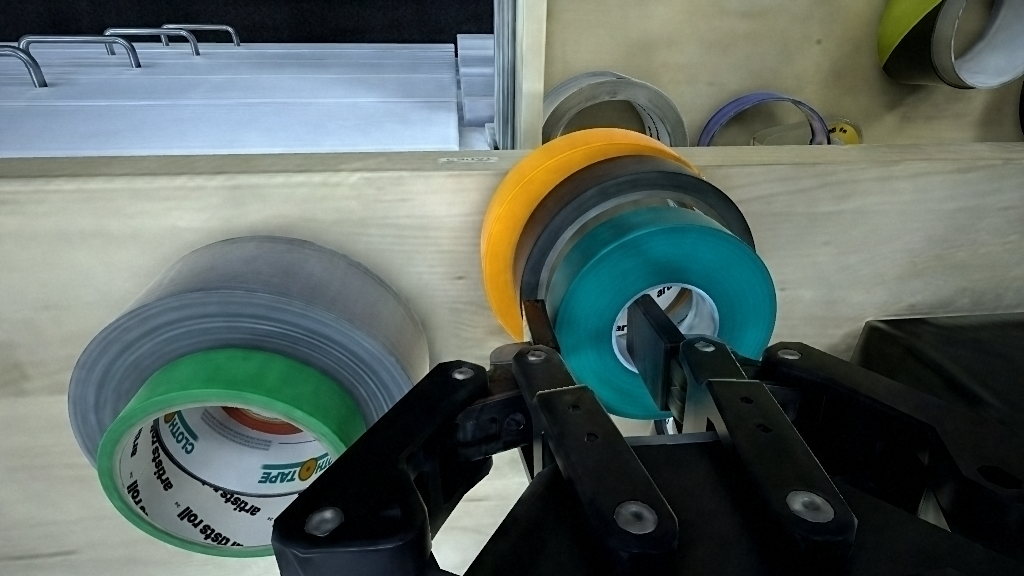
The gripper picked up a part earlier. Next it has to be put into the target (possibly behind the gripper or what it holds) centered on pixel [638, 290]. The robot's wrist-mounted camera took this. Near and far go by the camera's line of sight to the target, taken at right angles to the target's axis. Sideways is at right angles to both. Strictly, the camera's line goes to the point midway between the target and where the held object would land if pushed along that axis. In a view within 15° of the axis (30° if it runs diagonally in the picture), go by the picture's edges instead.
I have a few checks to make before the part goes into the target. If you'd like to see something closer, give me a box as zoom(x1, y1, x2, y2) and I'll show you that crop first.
zoom(520, 140, 860, 480)
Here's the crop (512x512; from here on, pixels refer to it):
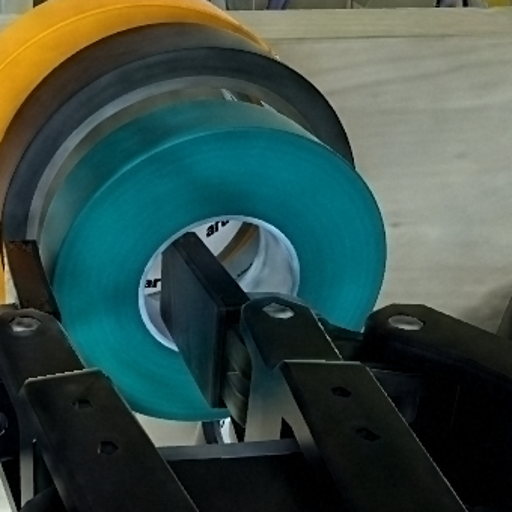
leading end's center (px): (191, 246)
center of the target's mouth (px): (178, 226)
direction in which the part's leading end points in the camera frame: [-0.06, -0.43, 0.90]
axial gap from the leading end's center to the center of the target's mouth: 1.73 cm
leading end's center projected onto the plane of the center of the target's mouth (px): (169, 212)
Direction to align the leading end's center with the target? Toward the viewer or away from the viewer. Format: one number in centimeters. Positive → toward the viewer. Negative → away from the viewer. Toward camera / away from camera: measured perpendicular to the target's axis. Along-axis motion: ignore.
-0.52
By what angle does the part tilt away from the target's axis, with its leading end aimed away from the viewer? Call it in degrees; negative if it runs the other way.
4
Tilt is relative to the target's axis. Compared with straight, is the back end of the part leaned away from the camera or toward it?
Toward the camera
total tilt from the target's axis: 4°
